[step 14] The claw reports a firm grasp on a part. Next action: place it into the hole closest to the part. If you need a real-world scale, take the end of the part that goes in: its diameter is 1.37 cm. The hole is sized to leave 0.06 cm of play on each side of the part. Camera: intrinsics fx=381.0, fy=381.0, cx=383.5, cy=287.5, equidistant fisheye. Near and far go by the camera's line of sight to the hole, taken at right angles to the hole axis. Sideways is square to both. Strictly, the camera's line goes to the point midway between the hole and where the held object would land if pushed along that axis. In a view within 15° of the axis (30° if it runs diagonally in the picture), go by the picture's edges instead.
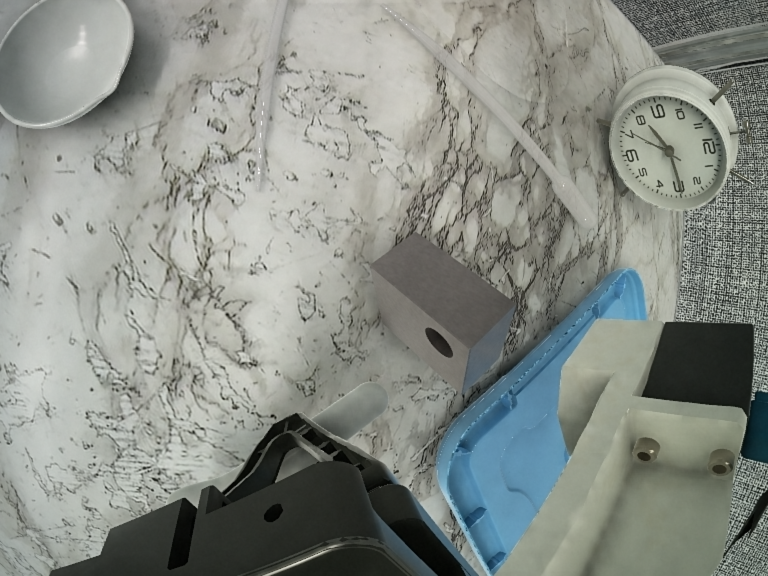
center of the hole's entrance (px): (438, 342)
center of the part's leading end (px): (384, 389)
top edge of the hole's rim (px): (425, 328)
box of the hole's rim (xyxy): [425, 327, 452, 357]
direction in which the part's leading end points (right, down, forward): [0.79, -0.53, 0.31]
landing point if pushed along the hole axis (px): (435, 345)
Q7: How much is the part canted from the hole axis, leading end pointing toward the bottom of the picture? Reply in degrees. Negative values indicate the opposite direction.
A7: 3.7
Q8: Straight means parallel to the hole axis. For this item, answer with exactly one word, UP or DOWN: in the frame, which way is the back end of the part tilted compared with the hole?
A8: UP
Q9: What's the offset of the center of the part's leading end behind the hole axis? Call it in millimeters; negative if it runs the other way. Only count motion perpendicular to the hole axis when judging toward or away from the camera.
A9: 4.5
